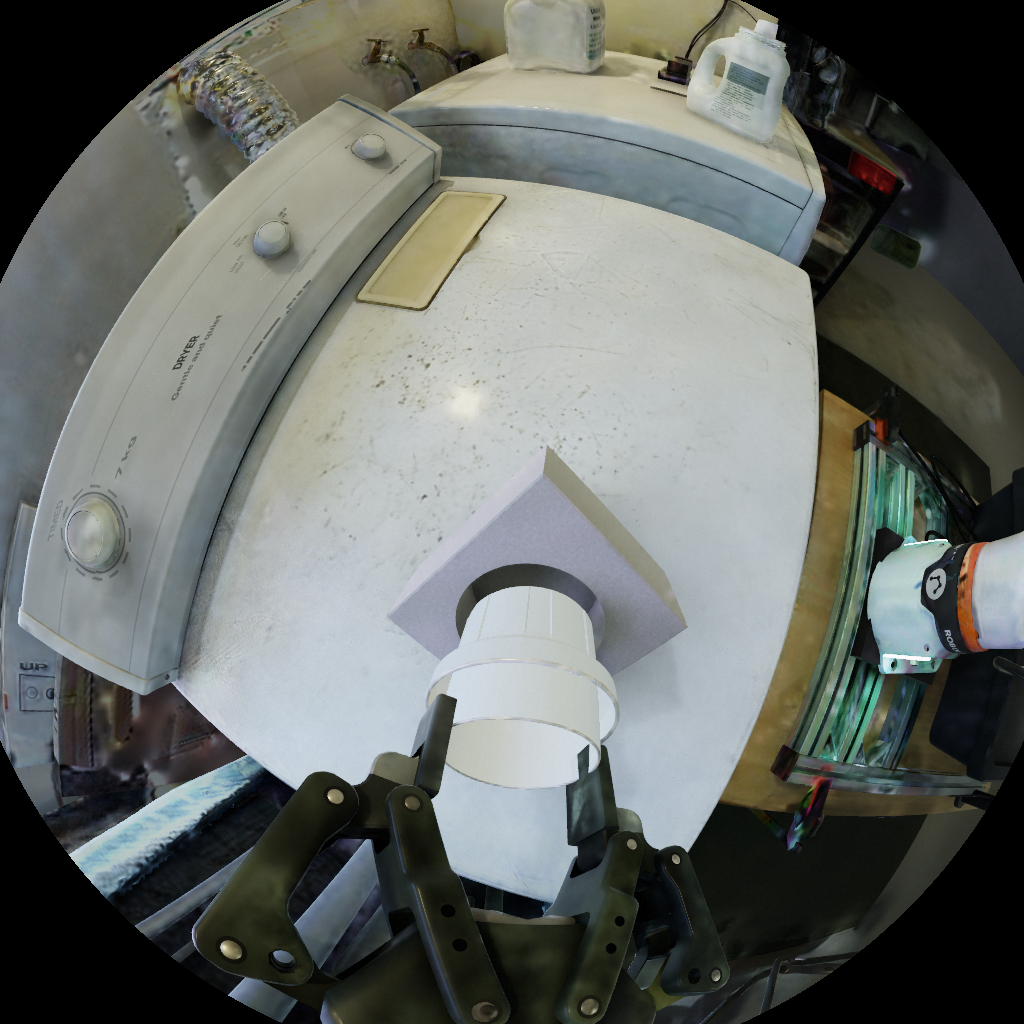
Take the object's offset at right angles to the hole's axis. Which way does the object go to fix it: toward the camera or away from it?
Away from the camera, 3.5 mm.
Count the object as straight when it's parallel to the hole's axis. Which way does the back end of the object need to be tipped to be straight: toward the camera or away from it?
The back end needs to be tipped toward the camera.
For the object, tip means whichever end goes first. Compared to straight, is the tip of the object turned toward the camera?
Yes
